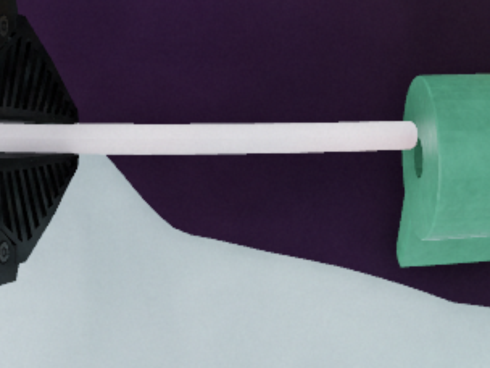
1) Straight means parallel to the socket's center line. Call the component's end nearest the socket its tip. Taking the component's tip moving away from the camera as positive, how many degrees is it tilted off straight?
9°

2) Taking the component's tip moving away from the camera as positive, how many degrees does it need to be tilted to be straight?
-9°

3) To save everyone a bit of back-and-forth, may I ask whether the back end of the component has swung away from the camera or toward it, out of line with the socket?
Toward

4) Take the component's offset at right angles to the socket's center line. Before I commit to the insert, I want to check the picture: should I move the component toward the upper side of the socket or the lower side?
Move it toward the lower side in the picture.

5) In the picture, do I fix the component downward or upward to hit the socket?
Fix it downward in the picture.

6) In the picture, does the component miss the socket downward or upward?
It misses upward in the picture.
